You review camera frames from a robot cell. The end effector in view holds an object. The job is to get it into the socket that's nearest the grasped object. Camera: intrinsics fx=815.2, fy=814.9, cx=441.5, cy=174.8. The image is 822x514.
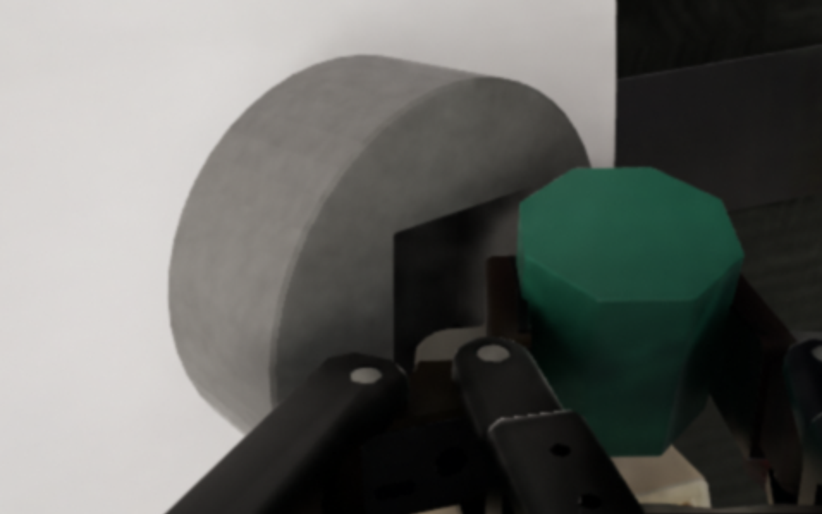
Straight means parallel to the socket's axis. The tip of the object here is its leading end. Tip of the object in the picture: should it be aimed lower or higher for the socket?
lower

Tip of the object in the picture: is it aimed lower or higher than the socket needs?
higher

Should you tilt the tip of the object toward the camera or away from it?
away

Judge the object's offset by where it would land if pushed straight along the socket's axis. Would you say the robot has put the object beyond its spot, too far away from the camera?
Yes

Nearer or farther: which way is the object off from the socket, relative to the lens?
Farther

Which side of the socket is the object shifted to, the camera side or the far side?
The far side, 5.2 mm.

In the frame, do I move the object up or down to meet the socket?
down

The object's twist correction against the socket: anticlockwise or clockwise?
The twist correction is clockwise.
